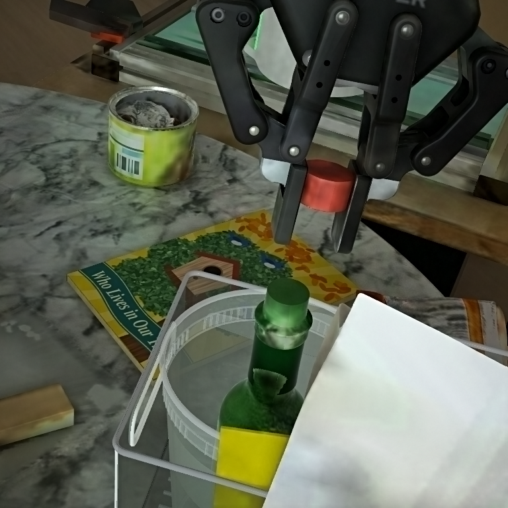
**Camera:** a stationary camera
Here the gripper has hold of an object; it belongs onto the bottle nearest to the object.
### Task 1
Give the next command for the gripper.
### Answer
Swing the object's tail end 3° left and 9° toward the camera, pivoting on its leading end. Shift the object 7 mm left and 1 mm toward the camera. Then push it straight on.

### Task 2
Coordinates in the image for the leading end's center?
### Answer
(320, 200)

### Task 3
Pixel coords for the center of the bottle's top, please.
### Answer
(288, 291)

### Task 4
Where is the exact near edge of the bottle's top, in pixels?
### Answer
(285, 304)

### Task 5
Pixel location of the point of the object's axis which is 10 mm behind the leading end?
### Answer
(326, 179)

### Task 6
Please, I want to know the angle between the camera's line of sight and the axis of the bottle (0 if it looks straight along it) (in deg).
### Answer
51

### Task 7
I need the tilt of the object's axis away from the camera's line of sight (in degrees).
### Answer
67

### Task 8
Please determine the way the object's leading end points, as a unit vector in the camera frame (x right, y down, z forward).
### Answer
[-0.20, 0.87, 0.46]

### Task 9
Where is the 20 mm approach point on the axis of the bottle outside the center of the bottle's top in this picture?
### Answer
(294, 257)

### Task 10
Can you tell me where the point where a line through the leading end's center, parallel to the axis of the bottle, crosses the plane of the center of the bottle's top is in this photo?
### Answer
(302, 292)

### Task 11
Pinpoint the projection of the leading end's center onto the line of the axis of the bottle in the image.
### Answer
(305, 199)
